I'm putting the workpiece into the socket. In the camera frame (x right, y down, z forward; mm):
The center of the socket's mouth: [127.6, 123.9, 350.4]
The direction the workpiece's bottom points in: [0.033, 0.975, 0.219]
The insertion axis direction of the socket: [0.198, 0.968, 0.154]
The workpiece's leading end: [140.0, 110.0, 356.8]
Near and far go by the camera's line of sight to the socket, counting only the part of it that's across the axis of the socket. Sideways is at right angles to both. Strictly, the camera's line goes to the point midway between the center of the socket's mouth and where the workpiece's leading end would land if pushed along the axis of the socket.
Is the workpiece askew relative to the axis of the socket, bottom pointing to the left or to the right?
Left

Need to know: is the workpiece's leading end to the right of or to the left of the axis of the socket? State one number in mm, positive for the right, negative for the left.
11.7

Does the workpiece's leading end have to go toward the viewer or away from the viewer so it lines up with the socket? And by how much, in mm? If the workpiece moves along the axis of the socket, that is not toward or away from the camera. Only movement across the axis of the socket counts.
Toward, 12.2 mm

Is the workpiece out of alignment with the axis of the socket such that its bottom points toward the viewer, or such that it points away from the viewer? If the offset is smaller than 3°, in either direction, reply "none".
none
